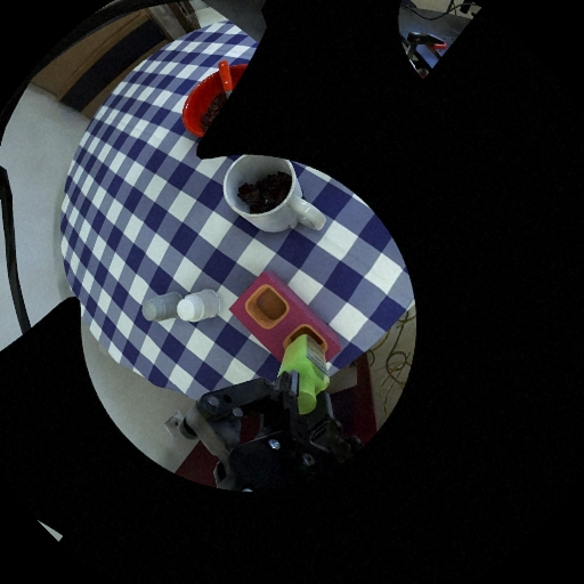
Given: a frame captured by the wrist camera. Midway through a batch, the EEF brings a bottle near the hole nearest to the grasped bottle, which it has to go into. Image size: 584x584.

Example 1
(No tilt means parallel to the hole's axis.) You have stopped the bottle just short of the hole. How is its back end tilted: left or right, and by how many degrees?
Right, 4°

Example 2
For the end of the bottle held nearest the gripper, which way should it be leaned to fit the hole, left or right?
left

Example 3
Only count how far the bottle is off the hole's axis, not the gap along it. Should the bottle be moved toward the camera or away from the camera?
toward the camera

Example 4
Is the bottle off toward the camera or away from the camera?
away from the camera
